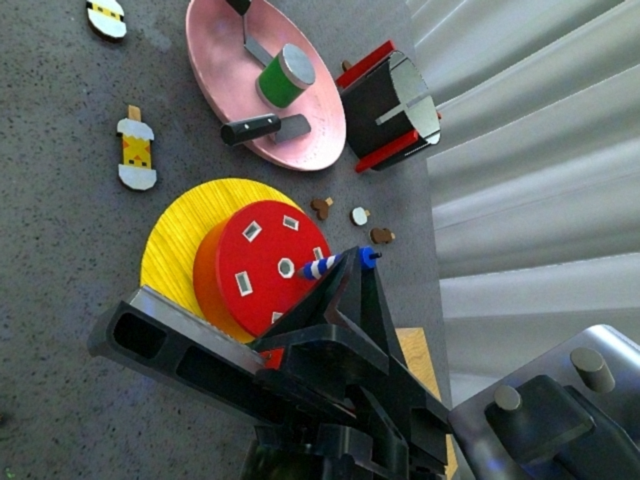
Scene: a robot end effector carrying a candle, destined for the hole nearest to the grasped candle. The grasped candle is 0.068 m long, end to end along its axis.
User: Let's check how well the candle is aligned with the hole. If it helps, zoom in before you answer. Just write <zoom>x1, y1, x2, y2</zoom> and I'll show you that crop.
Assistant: <zoom>260, 230, 360, 330</zoom>
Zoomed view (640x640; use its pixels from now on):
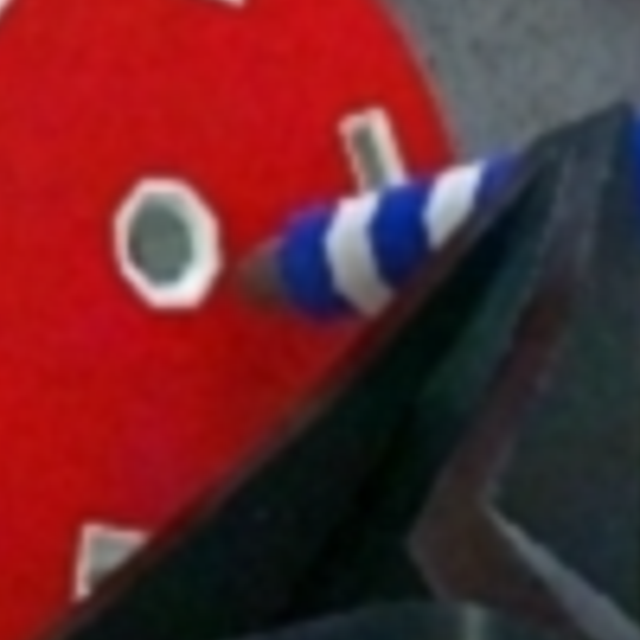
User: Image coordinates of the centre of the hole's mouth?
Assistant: (169, 243)
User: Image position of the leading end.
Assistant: (251, 284)
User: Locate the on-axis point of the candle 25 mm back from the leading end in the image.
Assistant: (413, 244)
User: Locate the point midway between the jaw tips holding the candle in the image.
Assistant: (623, 176)
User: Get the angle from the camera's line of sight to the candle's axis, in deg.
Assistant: 42°
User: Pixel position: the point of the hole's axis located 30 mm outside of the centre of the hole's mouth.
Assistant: (350, 190)
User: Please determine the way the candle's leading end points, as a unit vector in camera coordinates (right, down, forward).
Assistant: [-0.70, 0.24, 0.68]
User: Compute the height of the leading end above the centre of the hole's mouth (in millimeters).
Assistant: 8.7 mm
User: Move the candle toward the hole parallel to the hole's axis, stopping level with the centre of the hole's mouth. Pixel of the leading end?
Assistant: (201, 296)
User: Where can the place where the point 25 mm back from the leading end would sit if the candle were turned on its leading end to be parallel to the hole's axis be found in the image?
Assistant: (411, 243)
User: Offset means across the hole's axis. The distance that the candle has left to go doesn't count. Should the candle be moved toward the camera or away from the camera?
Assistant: toward the camera
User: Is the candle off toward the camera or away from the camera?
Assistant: away from the camera
